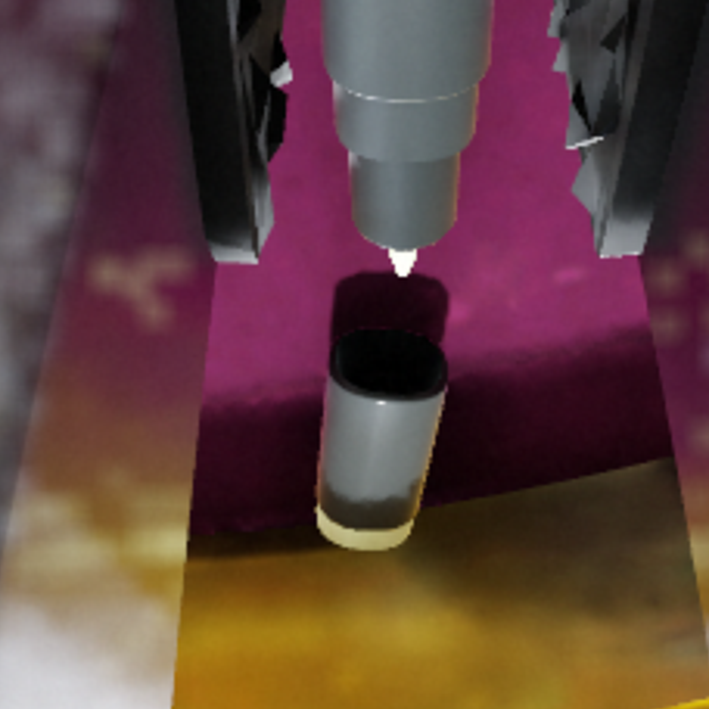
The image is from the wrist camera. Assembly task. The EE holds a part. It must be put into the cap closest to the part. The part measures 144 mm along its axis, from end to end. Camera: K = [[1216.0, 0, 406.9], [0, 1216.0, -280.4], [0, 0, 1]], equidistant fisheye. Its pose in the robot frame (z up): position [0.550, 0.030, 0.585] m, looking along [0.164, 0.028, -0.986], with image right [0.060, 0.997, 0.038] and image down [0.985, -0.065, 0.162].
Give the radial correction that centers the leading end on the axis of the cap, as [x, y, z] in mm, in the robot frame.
[0.2, 0.9, -6.7]
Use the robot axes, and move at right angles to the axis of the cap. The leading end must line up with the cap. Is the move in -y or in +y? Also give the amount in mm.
0.9 mm +y
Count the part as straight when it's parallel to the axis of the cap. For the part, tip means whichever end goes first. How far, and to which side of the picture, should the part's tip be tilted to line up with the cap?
5° to the left
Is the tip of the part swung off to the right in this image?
Yes.
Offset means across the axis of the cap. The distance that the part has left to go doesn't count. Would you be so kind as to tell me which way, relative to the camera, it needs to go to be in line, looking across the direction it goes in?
Away from the camera
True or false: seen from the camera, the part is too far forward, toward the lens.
True
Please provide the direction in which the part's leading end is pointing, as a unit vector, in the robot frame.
[0.97, -0.06, -0.24]
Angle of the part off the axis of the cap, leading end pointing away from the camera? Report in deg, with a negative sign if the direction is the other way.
15
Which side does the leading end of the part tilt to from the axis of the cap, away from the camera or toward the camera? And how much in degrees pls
15° away
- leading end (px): (402, 272)
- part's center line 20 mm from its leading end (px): (404, 130)
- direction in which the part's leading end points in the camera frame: [-0.01, 0.92, 0.39]
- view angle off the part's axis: 41°
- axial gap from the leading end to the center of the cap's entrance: 17.4 mm
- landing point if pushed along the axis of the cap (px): (382, 398)
